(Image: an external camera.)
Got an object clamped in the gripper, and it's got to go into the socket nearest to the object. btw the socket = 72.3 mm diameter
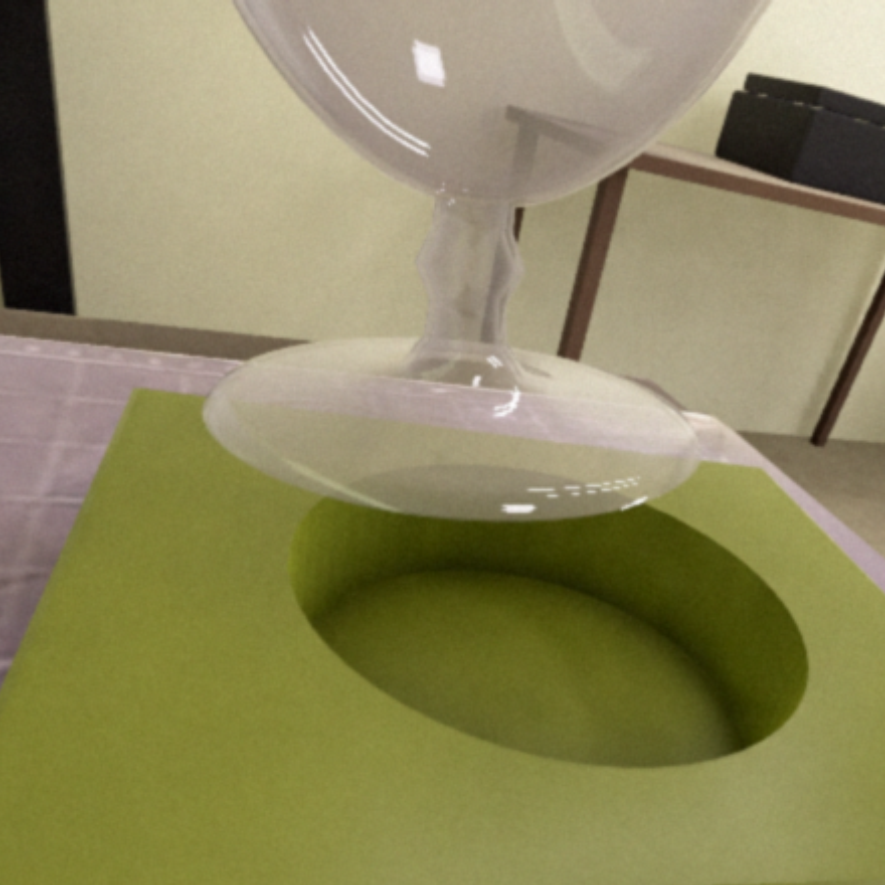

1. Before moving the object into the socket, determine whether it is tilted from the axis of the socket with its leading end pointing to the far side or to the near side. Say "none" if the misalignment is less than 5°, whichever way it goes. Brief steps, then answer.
If it were straight, the object would be seen about 70° from end-on
It's seen about 71° from end-on
Its tail end leans 71 - 70 = 1° to the far side, so its leading end points to the near side
Answer: none
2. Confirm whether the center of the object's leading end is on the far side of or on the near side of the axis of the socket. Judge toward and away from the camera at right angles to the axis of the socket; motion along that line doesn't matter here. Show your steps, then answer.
Leading end at (460, 417), socket at (556, 580)
Gap along the axis ≈ 15.7 mm
Pushed straight in, it lands at (442, 516)
Its miss has a component of 35.9 px to the far side
Scale that way ≈ 3.32 px/mm
Offset = 35.9 / 3.32 = 10.8 mm
Answer: Far side
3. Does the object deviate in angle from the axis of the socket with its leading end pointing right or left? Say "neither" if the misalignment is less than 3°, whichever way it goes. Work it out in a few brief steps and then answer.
Leading end at (460, 417)
30 mm back along its center line: (475, 168)
If it were straight, that would be at (504, 174)
The difference has a component of 29.5 px left
At about 8.54 px/mm, that's 29.5 / 8.54 = 3.5 mm
Its tail end leans asin(3.5 / 30) = 7° that way, so its leading end points right
Answer: Right
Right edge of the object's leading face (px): (699, 448)
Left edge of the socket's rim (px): (301, 520)
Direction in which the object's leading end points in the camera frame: [-0.10, 0.82, 0.56]
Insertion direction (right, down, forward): [-0.21, 0.79, 0.57]
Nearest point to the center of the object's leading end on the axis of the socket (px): (585, 479)
